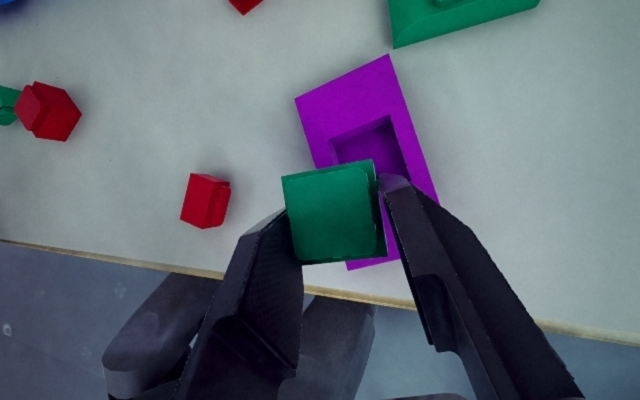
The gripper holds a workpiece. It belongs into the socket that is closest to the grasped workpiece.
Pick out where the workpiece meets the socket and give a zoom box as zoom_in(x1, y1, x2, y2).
zoom_in(200, 40, 520, 360)
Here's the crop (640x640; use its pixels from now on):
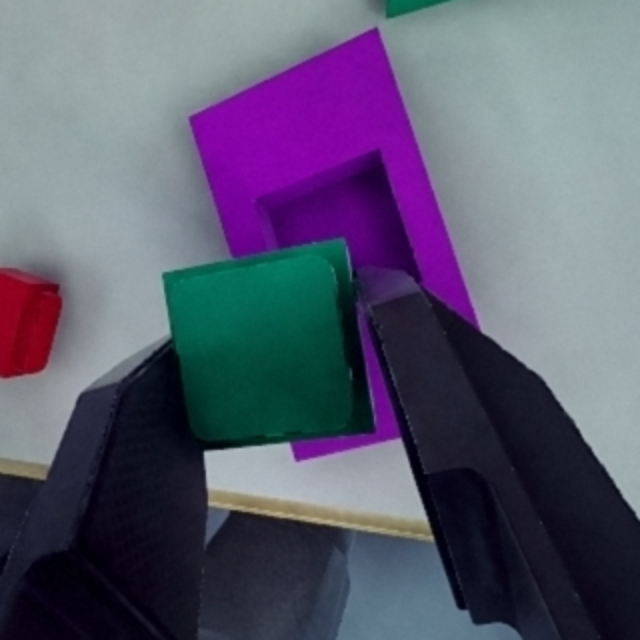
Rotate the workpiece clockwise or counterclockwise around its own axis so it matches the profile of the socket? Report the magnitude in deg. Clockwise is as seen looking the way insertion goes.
8.5 degrees counterclockwise
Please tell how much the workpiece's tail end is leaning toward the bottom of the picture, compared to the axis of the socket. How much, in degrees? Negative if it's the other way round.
-1.4
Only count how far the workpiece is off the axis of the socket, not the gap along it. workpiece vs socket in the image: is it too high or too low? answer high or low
low
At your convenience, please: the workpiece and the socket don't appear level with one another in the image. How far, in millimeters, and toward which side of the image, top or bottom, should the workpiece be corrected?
Toward the top, 23.0 mm
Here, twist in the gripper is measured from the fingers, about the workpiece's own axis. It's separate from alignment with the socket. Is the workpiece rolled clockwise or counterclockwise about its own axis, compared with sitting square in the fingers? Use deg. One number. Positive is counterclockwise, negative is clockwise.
-7.6
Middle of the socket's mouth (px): [334, 238]
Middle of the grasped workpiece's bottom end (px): [281, 343]
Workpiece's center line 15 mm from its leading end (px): [267, 348]
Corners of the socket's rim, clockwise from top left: [252, 199], [379, 147], [424, 280], [291, 323]
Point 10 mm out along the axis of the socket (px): [327, 233]
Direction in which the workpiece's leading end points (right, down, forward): [0.24, -0.01, 0.97]
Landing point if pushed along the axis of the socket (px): [305, 335]
